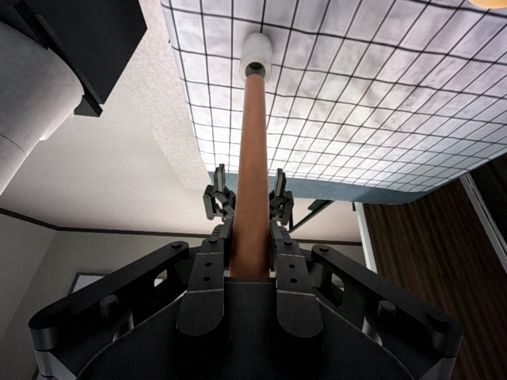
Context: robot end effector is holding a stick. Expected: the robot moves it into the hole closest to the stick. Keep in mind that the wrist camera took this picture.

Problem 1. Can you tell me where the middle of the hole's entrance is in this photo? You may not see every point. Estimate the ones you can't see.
(255, 72)
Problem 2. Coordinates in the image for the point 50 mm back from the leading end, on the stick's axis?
(254, 106)
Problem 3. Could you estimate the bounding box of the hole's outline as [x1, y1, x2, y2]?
[245, 61, 265, 82]
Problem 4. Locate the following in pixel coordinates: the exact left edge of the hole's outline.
(245, 71)
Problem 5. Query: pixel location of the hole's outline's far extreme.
(254, 82)
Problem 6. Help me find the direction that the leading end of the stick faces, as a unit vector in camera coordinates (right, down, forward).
[0.02, -0.83, 0.56]
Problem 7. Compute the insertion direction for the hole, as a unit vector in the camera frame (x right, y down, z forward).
[0.04, -0.89, 0.46]
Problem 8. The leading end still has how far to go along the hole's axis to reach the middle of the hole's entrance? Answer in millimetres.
17 mm
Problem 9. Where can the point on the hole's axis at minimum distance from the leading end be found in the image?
(254, 80)
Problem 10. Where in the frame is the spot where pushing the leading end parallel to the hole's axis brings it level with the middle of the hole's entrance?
(255, 75)
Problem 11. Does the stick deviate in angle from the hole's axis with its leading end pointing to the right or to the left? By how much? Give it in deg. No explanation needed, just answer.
Left, 1°
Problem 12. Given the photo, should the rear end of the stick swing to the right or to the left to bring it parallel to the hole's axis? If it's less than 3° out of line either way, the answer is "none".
none
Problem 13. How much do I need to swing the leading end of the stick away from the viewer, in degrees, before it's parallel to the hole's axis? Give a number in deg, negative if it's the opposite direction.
-7
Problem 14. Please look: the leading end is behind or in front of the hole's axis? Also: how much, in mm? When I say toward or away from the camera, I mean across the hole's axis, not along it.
Behind, 4 mm
